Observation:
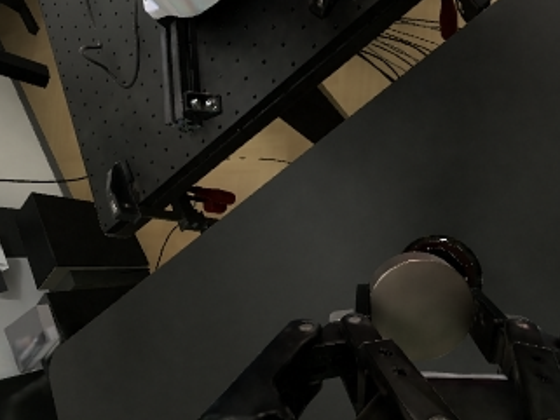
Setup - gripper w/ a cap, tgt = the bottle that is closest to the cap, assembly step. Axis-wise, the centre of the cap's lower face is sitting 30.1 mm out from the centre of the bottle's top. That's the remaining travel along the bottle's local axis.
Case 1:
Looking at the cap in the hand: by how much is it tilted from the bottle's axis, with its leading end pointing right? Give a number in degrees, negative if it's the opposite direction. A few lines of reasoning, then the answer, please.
Leading end at [414, 298]
10 mm back along its center line: [417, 305]
If it were straight, that would be at [410, 301]
The difference has a component of 6.4 px right
At about 1.9 px/mm, that's 6.4 / 1.9 = 3.4 mm
Its back end leans asin(3.4 / 10) = 20° that way, so its leading end points left
Answer: -20
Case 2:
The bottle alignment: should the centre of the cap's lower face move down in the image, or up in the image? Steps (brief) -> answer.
Leading end at [414, 298], bottle at [431, 279]
Gap along the axis ≈ 30.1 mm
Pushed straight on, it lands at [422, 293]
Its miss has a component of 13.9 px down in the image
Scale that way ≈ 1.54 px/mm
Offset = 13.9 / 1.54 = 9.0 mm
Answer: up
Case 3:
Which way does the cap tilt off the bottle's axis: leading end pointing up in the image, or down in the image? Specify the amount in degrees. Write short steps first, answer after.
Leading end at [414, 298]
10 mm back along its center line: [417, 305]
If it were straight, that would be at [410, 301]
The difference has a component of 4.8 px down in the image
At about 1.91 px/mm, that's 4.8 / 1.91 = 2.5 mm
Its back end leans asin(2.5 / 10) = 14° that way, so its leading end points up in the image
Answer: up, 14°
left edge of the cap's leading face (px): [365, 302]
